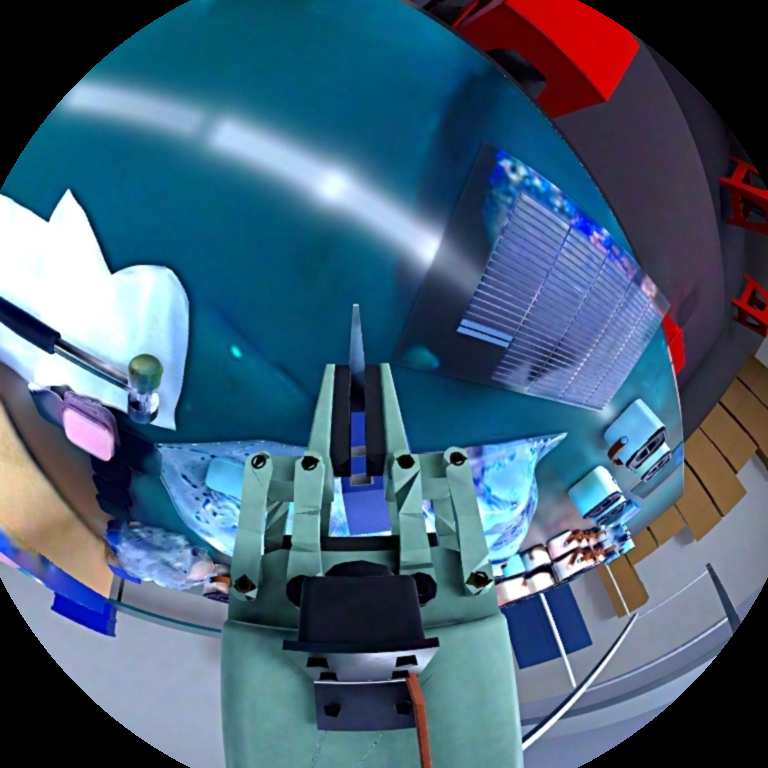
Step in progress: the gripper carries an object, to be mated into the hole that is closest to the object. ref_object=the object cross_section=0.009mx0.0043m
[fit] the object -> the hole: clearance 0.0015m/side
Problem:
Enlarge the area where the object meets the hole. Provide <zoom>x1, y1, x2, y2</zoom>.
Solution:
<zoom>300, 330, 440, 470</zoom>
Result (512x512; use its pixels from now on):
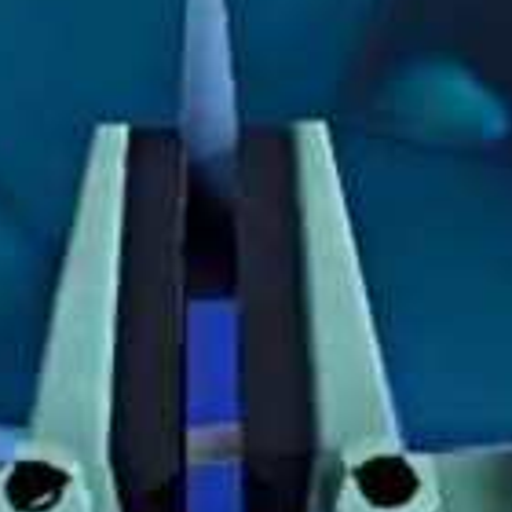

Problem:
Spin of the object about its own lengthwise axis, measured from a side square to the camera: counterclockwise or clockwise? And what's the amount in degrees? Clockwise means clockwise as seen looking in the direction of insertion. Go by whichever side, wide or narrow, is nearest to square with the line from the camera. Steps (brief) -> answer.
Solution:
Across its leading end, its midline runs from (186, 293) to (240, 292)
Square to the camera, that would run from (186, 293) to (240, 291)
So it's rolled about 1° clockwise
Answer: clockwise, 1 degree

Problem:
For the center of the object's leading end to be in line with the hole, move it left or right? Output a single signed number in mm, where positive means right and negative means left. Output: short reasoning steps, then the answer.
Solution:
Leading end at (213, 292), hole at (211, 444)
Gap along the axis ≈ 34.0 mm
Pushed straight in, it lands at (221, 436)
Its miss has a component of 10.1 px right
Scale that way ≈ 5.8 px/mm
Offset = 10.1 / 5.8 = 1.7 mm
Answer: -1.7

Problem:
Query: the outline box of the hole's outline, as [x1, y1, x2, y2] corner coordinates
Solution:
[174, 425, 249, 464]

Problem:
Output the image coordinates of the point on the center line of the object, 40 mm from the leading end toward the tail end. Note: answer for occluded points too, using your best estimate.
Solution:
(206, 63)

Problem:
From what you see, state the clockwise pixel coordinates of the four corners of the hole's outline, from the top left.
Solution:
(174, 432), (243, 425), (249, 457), (178, 464)

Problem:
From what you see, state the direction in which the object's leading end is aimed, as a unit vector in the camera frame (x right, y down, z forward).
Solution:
[-0.03, 0.79, 0.61]

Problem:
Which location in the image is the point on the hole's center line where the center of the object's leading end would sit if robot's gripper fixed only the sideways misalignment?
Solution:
(202, 300)
